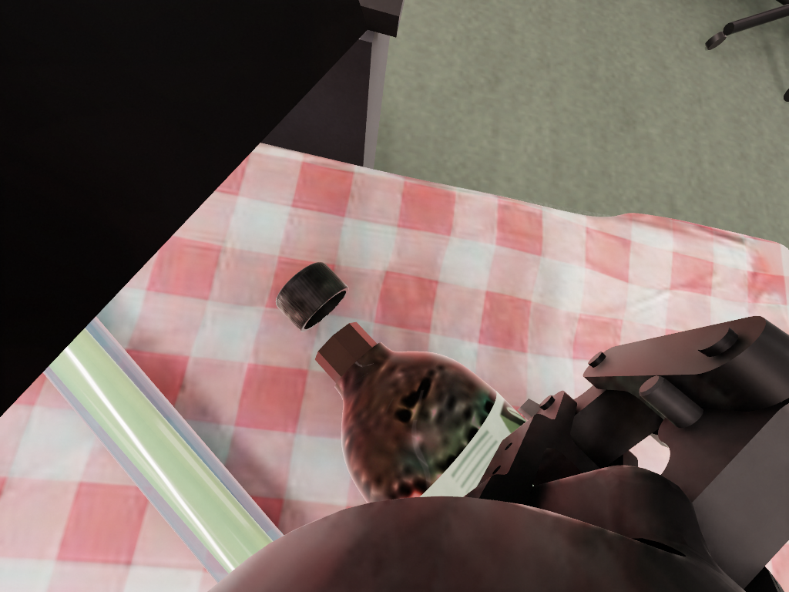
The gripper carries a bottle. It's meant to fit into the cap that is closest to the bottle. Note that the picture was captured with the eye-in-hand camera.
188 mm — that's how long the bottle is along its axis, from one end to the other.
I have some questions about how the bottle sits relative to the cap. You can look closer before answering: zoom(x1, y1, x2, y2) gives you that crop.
zoom(230, 280, 500, 550)
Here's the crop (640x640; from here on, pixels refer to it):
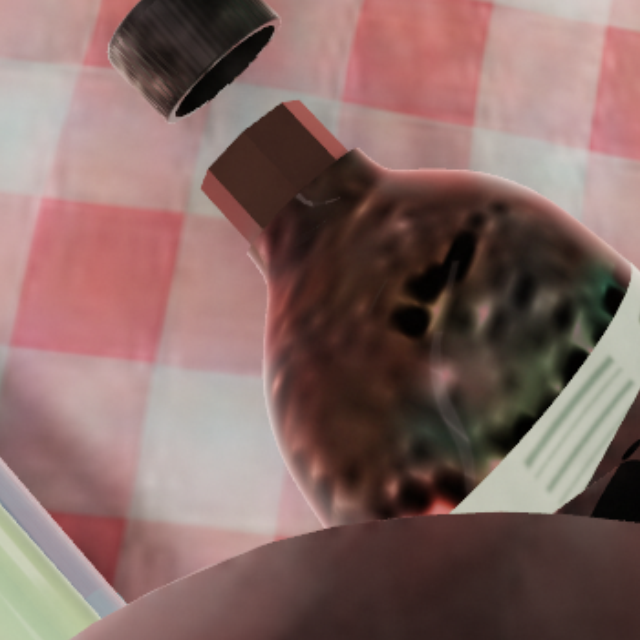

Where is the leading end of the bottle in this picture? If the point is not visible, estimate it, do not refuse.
(250, 143)

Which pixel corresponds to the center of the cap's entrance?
(226, 71)

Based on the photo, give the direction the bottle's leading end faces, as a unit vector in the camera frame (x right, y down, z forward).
[-0.70, -0.69, 0.18]

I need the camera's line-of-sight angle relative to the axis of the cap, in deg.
80°

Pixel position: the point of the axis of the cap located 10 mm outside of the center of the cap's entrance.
(262, 109)

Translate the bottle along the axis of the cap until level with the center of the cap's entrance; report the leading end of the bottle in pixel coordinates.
(199, 90)

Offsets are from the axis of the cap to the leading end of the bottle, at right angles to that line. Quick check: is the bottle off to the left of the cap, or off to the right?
It's off to the left.

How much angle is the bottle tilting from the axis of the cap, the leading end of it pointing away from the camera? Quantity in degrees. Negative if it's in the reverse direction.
6

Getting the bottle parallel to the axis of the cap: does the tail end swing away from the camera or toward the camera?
away

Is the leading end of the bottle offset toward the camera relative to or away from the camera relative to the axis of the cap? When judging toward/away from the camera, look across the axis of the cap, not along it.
toward

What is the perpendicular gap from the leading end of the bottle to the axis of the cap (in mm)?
7 mm
